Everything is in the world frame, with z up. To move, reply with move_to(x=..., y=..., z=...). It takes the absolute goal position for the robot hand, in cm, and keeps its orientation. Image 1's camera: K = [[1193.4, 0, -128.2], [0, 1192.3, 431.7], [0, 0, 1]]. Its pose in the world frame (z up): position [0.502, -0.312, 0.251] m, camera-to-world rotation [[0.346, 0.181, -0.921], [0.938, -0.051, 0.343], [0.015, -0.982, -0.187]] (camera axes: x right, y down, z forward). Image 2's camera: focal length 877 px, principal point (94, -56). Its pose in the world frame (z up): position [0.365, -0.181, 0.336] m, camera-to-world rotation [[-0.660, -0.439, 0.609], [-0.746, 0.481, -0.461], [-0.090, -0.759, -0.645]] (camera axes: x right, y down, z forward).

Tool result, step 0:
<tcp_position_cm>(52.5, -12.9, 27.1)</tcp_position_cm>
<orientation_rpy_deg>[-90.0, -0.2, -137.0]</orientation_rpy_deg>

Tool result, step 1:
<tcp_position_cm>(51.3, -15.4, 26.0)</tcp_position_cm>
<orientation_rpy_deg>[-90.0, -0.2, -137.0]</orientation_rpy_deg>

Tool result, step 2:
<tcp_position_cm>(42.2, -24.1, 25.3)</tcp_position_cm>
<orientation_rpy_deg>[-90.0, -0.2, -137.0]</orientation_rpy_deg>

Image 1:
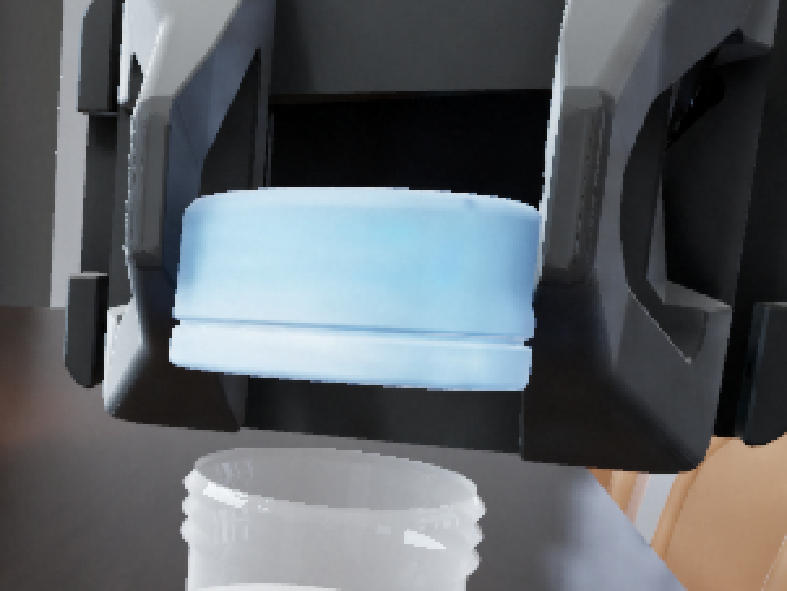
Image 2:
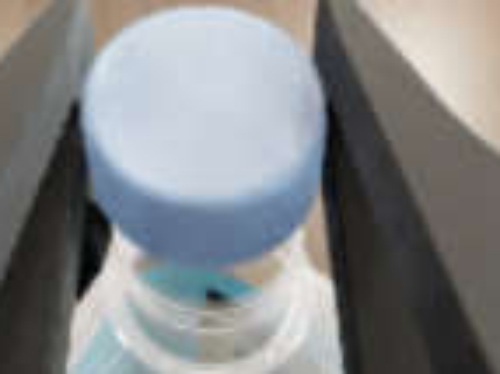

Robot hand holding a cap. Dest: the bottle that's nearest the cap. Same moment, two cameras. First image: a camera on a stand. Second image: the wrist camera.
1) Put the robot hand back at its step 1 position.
move_to(x=51.3, y=-15.4, z=26.0)

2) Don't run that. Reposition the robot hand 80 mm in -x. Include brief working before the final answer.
Now at (42.2, -24.1, 25.3)
Move by (-8.0, 0.0, 0.0)
x: 42.2 - 8.0 = 34.2
y: -24.1 + 0.0 = -24.1
z: 25.3 + 0.0 = 25.3
=> move_to(x=34.2, y=-24.1, z=25.3)

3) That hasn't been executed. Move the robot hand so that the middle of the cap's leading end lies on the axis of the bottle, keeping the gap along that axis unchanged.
move_to(x=42.0, y=-23.9, z=25.3)
